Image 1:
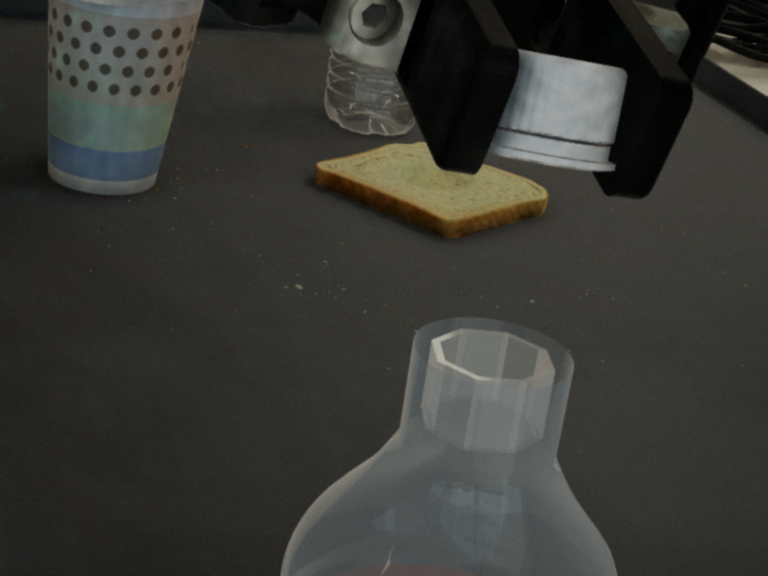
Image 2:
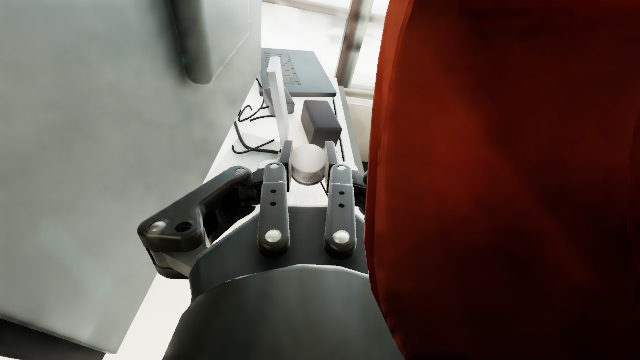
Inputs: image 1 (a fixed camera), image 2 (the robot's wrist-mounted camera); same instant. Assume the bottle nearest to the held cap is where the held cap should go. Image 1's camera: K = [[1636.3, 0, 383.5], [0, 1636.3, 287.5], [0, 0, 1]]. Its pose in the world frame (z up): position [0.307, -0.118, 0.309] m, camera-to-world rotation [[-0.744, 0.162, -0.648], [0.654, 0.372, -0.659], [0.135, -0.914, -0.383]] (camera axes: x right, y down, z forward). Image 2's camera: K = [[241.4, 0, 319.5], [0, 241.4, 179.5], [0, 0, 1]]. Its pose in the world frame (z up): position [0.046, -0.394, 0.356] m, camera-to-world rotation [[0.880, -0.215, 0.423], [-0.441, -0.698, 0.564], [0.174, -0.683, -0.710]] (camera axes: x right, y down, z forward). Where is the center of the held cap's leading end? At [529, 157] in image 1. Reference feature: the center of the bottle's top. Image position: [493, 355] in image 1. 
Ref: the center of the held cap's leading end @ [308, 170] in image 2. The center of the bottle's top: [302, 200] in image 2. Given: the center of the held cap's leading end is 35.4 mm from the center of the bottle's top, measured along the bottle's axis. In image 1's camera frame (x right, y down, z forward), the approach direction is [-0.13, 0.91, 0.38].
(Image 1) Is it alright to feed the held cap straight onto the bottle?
No. Swing the held cap's upper end 14° toward the camera, pivoting on its leading end. Then guide it straight on.
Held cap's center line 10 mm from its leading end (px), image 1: [541, 95]
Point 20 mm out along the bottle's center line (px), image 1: [512, 245]
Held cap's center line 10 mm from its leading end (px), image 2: [308, 162]
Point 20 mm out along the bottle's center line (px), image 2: [305, 184]
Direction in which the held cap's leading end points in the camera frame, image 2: [-0.06, 0.52, 0.85]
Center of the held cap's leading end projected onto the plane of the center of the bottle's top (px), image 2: [302, 199]
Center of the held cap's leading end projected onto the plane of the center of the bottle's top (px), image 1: [493, 355]
